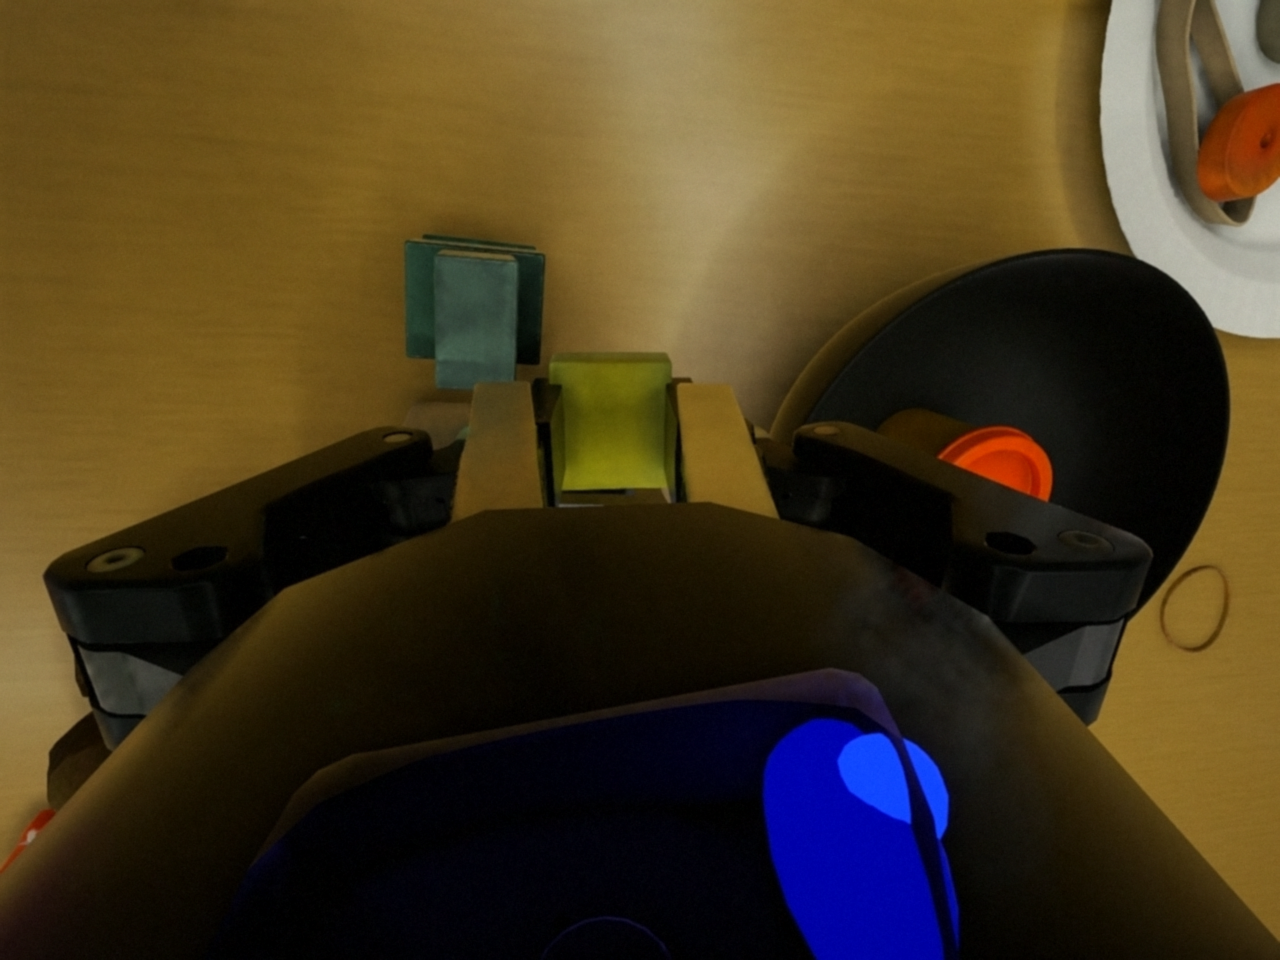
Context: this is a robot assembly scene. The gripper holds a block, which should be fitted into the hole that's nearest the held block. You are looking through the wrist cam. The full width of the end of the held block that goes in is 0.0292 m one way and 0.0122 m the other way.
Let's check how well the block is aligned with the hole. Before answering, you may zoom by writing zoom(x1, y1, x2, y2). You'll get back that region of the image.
zoom(460, 280, 810, 630)
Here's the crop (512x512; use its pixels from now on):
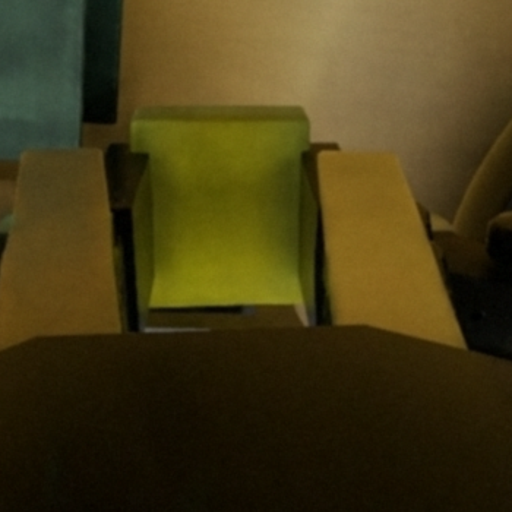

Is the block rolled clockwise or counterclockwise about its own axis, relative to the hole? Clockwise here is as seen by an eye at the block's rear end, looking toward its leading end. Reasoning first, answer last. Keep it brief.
Across its leading end, its midline runs from (141, 297) to (302, 295)
Matched to the hole, that would run from (141, 301) to (300, 291)
So it's rolled about 8° clockwise
Answer: clockwise

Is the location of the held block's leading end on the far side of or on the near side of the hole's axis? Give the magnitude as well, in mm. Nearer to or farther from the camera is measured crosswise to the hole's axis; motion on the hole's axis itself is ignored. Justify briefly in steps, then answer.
Leading end at (222, 296), hole at (165, 296)
Gap along the axis ≈ 4.7 mm
Pushed straight in, it lands at (219, 321)
Its miss has a component of 20.8 px to the near side
Scale that way ≈ 2.06 px/mm
Offset = 20.8 / 2.06 = 10.1 mm
Answer: 10.1 mm to the near side

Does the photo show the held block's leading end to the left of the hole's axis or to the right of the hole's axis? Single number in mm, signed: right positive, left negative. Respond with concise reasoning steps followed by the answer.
Leading end at (222, 296), hole at (165, 296)
Gap along the axis ≈ 4.7 mm
Pushed straight in, it lands at (219, 321)
Its miss has a component of 56.1 px right
Scale that way ≈ 5.49 px/mm
Offset = 56.1 / 5.49 = 10.2 mm
Answer: 10.2

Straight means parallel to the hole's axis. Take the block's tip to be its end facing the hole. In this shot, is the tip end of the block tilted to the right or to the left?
It's tilted to the right.

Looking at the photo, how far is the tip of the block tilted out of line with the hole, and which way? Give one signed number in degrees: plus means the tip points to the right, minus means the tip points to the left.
5°
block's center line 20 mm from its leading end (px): (220, 186)
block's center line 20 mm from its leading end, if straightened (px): (231, 186)
